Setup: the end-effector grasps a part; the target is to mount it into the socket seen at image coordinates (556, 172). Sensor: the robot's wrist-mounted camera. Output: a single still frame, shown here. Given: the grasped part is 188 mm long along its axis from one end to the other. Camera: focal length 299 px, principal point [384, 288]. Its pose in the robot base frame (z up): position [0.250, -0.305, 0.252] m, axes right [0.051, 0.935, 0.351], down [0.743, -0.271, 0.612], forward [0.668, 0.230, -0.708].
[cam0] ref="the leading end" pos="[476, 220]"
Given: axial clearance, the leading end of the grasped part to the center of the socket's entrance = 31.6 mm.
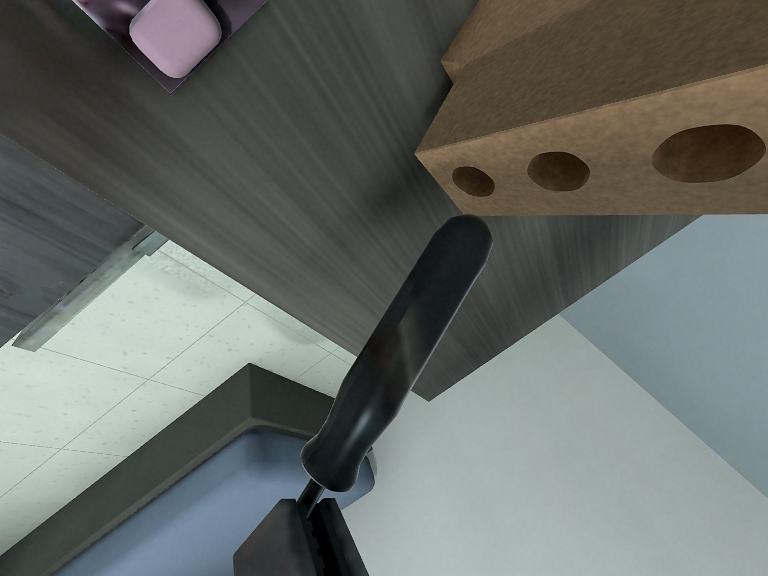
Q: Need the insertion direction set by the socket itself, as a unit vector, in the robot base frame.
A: [-0.52, 0.71, -0.47]
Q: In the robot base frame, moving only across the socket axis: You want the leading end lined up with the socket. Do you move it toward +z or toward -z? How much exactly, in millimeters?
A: 8.4 mm +z
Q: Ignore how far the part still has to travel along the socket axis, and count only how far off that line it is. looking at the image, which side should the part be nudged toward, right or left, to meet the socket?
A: right
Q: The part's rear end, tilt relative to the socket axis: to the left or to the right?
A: left
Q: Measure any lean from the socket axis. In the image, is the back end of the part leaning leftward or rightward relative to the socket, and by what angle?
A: Leftward, 4°
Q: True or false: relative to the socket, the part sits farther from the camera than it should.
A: False
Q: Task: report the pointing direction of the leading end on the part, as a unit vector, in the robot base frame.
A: [-0.52, 0.75, -0.41]
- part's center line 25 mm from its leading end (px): [437, 285]
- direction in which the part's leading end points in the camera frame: [0.53, -0.84, 0.11]
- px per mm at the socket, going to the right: 3.1
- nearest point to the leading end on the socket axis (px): [520, 250]
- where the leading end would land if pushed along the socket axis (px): [517, 141]
